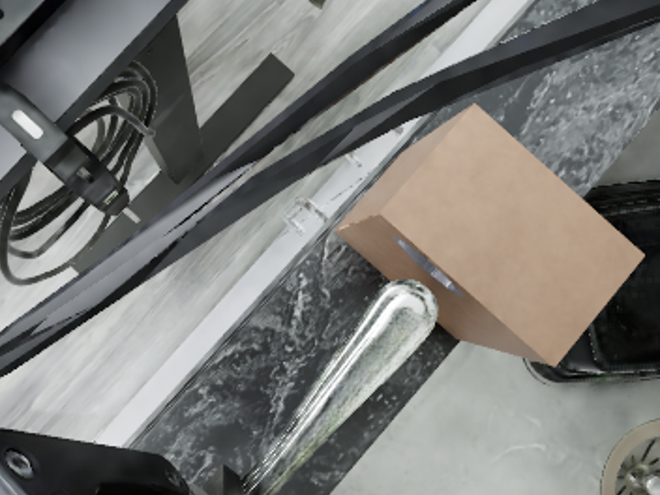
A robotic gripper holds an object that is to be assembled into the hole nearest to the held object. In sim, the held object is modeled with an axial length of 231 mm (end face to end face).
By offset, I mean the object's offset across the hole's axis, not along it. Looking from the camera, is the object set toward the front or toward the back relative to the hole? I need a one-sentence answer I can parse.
It is set toward the front.
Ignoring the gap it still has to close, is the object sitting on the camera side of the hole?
Yes
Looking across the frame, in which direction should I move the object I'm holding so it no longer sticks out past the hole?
To the left.
